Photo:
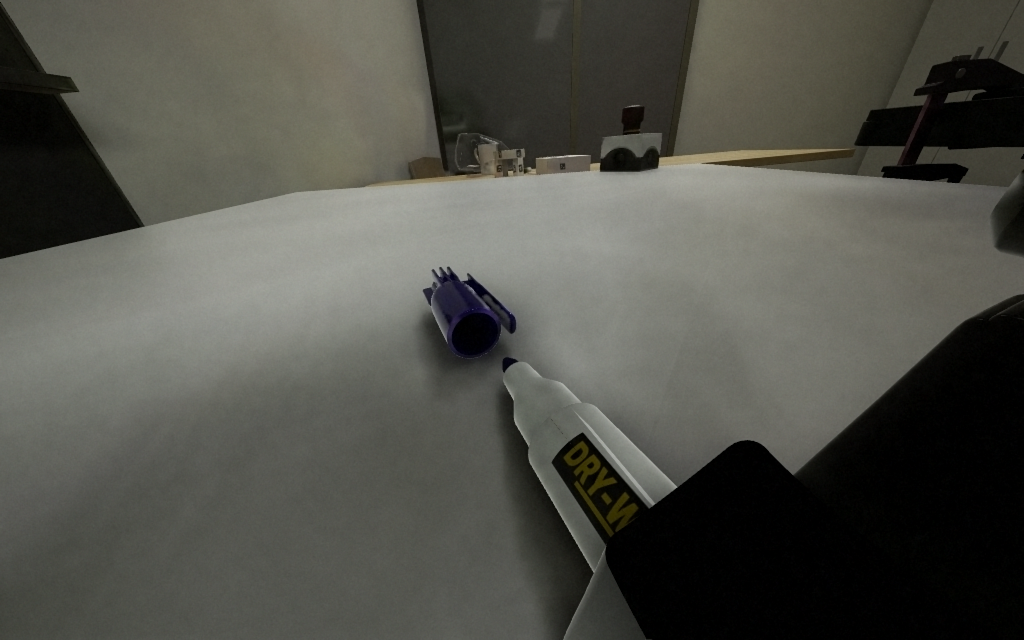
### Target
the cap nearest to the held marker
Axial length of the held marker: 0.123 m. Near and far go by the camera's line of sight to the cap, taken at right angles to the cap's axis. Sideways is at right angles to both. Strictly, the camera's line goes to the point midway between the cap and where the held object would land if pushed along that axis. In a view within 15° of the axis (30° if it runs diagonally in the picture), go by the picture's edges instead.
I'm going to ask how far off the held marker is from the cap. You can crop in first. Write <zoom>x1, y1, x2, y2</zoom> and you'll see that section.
<zoom>430, 260, 590, 420</zoom>
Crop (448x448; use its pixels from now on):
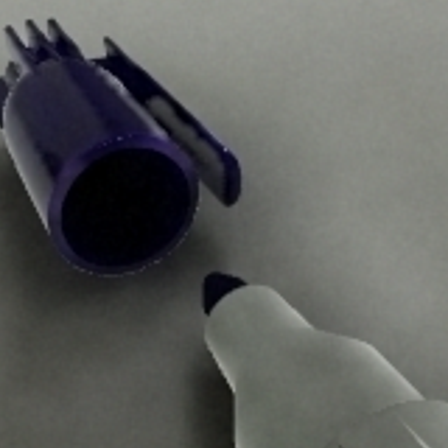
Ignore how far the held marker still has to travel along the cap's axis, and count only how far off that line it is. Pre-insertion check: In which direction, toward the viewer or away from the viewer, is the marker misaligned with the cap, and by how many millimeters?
Away from the viewer, 3.8 mm
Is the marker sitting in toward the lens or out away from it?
out
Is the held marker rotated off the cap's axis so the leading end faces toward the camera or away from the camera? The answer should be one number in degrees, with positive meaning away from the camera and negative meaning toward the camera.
4
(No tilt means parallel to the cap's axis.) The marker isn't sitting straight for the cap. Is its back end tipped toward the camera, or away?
Toward
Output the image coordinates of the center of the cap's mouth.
(127, 209)
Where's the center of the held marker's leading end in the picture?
(211, 279)
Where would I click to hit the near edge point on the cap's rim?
(92, 161)
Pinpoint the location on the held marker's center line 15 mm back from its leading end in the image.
(286, 375)
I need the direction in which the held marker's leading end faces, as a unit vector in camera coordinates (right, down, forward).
[-0.39, -0.38, 0.84]
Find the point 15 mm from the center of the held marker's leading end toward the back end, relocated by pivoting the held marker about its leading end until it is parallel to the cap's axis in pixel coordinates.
(289, 384)
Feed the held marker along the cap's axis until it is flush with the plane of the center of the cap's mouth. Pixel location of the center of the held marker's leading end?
(167, 219)
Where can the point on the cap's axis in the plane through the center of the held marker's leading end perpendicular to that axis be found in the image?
(167, 269)
